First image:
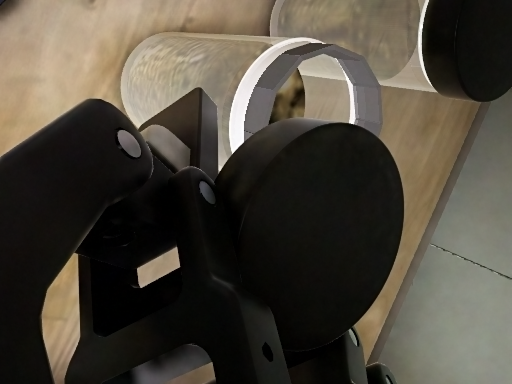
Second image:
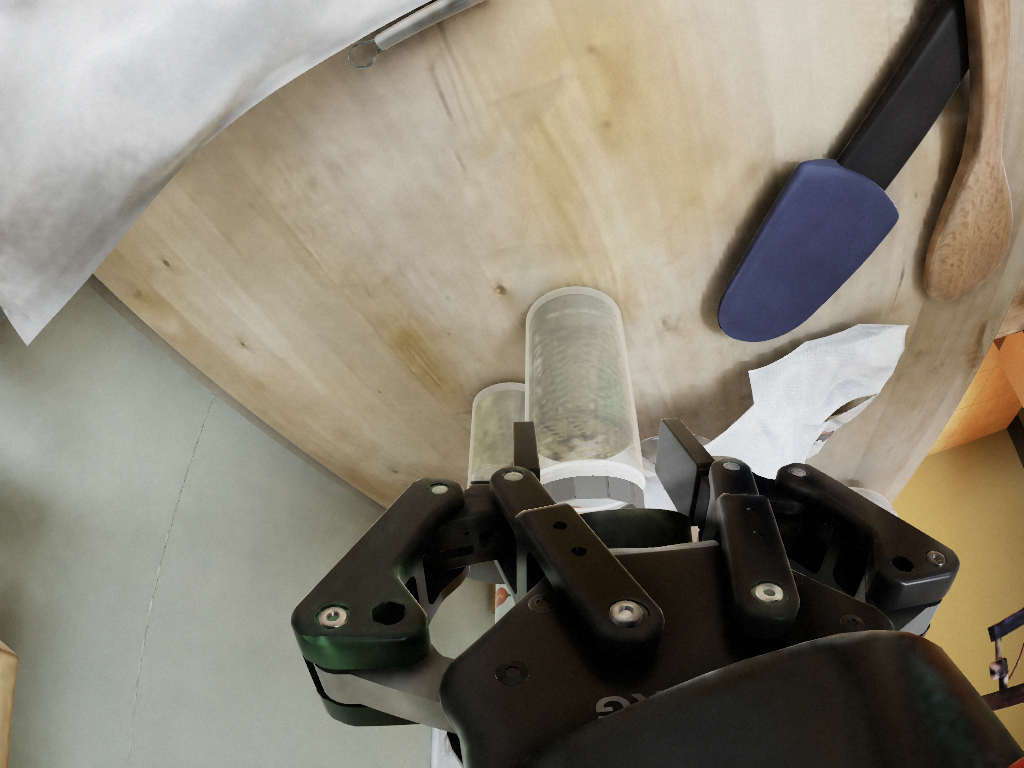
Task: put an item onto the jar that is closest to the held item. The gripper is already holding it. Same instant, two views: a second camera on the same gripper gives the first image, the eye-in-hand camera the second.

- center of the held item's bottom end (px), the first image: [291, 225]
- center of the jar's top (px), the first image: [328, 129]
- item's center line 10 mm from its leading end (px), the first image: [321, 237]
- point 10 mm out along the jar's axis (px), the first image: [354, 136]
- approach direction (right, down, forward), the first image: [-0.55, -0.28, 0.79]
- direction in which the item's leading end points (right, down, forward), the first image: [-0.59, -0.20, 0.78]
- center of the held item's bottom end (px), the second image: [609, 532]
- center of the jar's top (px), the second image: [585, 520]
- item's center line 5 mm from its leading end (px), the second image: [610, 548]
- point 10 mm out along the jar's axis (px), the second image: [587, 545]
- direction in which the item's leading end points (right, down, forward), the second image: [-0.01, -0.85, 0.53]
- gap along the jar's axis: 15.4 mm
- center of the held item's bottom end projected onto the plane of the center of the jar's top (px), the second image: [605, 487]
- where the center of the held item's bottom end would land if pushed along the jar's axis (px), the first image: [255, 205]
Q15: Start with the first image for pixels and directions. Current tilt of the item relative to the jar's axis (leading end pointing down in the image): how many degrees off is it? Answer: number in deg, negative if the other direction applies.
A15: +5
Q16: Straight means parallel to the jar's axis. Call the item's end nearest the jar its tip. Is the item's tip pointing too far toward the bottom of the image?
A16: Yes
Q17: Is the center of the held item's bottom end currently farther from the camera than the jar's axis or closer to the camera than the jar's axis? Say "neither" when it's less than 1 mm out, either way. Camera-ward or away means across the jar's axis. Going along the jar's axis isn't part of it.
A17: closer
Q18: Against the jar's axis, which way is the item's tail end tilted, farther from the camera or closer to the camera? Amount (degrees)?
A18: 1° farther
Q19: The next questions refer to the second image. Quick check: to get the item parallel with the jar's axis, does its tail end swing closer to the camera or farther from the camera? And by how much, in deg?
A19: 5° closer
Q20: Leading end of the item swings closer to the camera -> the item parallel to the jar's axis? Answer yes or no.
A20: no
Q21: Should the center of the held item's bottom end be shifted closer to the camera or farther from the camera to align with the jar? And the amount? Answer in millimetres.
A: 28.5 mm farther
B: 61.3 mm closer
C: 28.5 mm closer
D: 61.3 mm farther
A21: A
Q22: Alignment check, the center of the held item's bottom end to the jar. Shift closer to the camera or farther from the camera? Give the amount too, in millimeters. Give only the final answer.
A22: 28.5 mm farther
